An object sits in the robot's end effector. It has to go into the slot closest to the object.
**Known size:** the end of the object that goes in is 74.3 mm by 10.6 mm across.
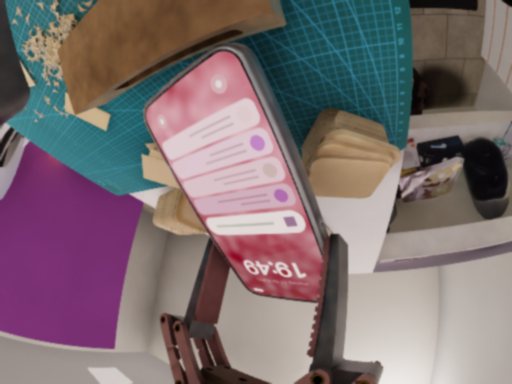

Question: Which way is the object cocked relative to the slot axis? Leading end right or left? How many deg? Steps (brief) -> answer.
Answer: Leading end at (179, 75)
50 mm back along its center line: (225, 167)
If it were straight, that would be at (211, 170)
The difference has a component of 14.1 px right
At about 2.0 px/mm, that's 14.1 / 2.0 = 7.0 mm
Its rear end leans asin(7.0 / 50) = 8° that way, so its leading end points left
Final answer: Left, 8°
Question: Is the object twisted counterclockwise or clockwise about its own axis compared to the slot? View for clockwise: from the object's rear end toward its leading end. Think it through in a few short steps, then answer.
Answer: Across its leading end, its midline runs from (148, 102) to (228, 40)
Matched to the slot, that would run from (141, 105) to (235, 40)
So it's rolled about 10° counterclockwise
Final answer: Counterclockwise
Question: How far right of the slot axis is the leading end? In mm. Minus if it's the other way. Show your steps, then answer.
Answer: Leading end at (179, 75), slot at (167, 61)
Gap along the axis ≈ 8.6 mm
Pushed straight in, it lands at (175, 59)
Its miss has a component of 8.3 px right
Scale that way ≈ 2.17 px/mm
Offset = 8.3 / 2.17 = 3.8 mm
Final answer: 3.8
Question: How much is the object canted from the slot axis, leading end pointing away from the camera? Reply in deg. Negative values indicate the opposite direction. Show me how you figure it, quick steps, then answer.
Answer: If it were straight, the object would be seen about 83° from end-on
It's seen about 76° from end-on
Its rear end leans 83 - 76 = 7° toward the camera, so its leading end points away from the camera
Final answer: 7
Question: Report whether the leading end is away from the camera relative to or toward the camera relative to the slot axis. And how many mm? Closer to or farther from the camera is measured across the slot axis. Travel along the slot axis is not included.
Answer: Hard to tell from this view: probably between 3.0 mm toward and 7.0 mm away. I'd look again from closer, or from another side.
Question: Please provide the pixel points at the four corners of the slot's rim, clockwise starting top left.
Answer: (112, 90), (234, 28), (245, 32), (127, 86)
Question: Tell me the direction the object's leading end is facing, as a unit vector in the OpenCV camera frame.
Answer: [-0.41, -0.84, -0.36]
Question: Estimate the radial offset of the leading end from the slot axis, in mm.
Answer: 3.8 mm
